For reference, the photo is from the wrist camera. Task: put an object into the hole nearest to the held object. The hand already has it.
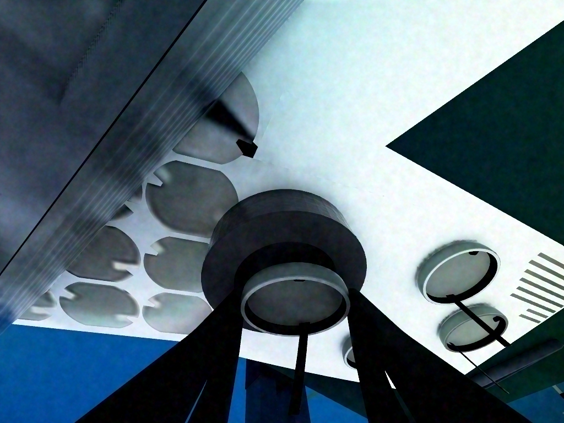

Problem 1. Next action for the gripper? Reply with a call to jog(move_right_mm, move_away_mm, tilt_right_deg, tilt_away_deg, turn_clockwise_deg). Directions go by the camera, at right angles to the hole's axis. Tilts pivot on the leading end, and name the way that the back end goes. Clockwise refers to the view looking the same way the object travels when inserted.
jog(-3.1, -0.4, 5, -7, 0)
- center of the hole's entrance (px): (286, 283)
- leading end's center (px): (294, 292)
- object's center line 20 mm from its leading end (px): (296, 337)
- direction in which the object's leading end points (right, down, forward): [-0.01, -0.60, 0.80]
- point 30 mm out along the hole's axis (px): (294, 343)
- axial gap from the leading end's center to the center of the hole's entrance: 6.1 mm
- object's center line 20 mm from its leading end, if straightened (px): (301, 333)
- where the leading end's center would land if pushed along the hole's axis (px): (292, 282)
